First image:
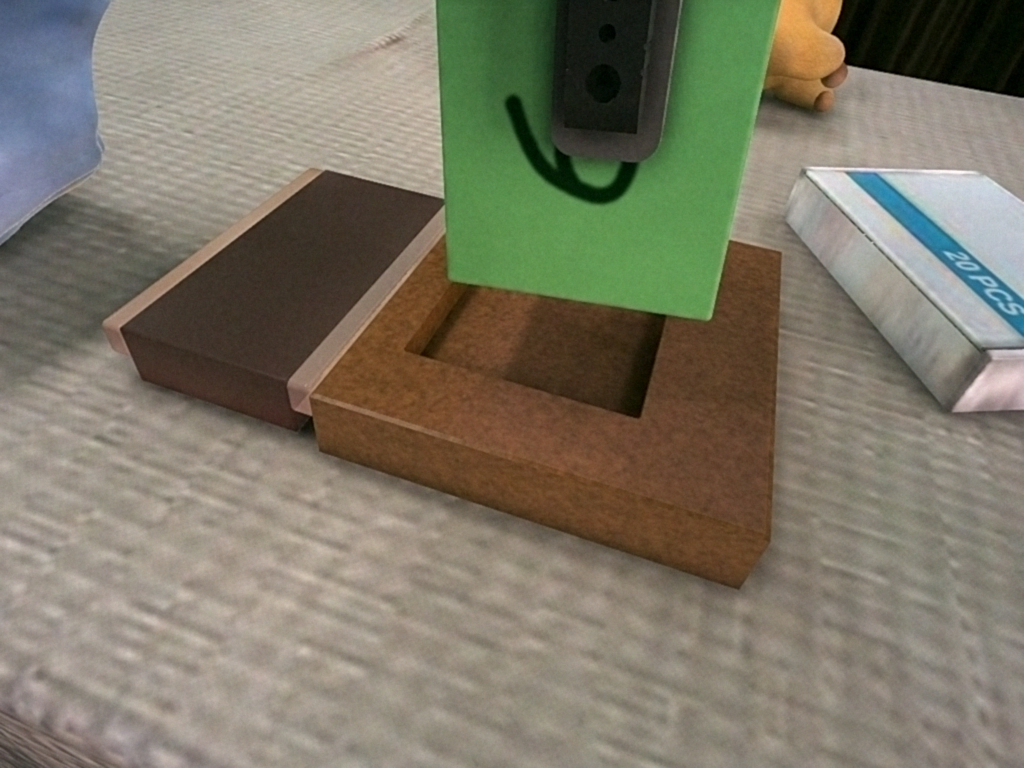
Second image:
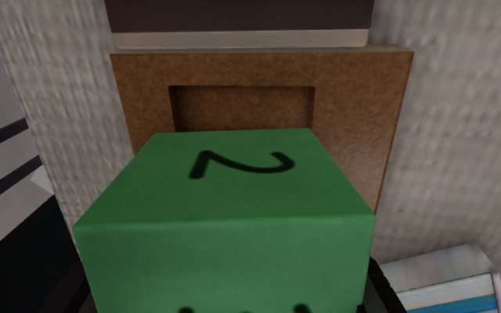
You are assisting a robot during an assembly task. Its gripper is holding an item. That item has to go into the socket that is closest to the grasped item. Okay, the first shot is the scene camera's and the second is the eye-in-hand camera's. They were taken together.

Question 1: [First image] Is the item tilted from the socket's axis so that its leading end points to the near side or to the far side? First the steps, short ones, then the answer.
If it were straight, the item would be seen about 59° from end-on
It's seen about 67° from end-on
Its rear end leans 67 - 59 = 8° to the far side, so its leading end points to the near side
=> near side
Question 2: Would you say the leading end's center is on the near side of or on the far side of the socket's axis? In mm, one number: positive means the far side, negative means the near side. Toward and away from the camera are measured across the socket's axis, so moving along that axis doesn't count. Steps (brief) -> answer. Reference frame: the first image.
The first image: leading end at (598, 250), socket at (551, 313)
The second image: leading end at (236, 197), socket at (242, 151)
Let g be the gap along the axis, d the offset away from the first image's camera, and s the offset to the right in the first image
s ≈ 10.4 mm
In the first image it looks 19.4 mm out along the axis: 0.8 g + 0.6 d - 0.02 s = 19.4
In the second image it looks 2.2 mm across the axis (right is positive): 0.92 d + 0.39 s = 2.2
Solving: g = 26.0 mm, d = -2.0 mm
=> -2.0
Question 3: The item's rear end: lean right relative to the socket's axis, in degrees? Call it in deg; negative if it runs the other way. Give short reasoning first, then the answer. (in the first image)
Leading end at (598, 250)
20 mm back along its center line: (605, 180)
If it were straight, that would be at (611, 184)
The difference has a component of 7.0 px left
At about 3.81 px/mm, that's 7.0 / 3.81 = 1.8 mm
Its rear end leans asin(1.8 / 20) = 5° that way, so its leading end points right
=> -5
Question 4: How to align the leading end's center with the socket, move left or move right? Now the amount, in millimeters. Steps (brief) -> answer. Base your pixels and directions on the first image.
Leading end at (598, 250), socket at (551, 313)
Gap along the axis ≈ 26.0 mm
Pushed straight in, it lands at (583, 323)
Its miss has a component of 33.1 px right
Scale that way ≈ 3.2 px/mm
Offset = 33.1 / 3.2 = 10.3 mm
=> 10.3 mm left
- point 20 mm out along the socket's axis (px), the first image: (560, 259)
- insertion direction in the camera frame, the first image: [-0.08, 0.72, 0.69]
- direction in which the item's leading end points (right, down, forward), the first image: [-0.02, 0.82, 0.57]
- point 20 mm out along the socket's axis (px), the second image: (237, 171)
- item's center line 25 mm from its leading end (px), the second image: (235, 230)
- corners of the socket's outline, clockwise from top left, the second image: (167, 85), (315, 85), (305, 206), (186, 201)
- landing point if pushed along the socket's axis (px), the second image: (242, 168)
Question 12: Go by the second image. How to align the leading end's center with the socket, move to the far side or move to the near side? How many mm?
10.4 mm to the near side
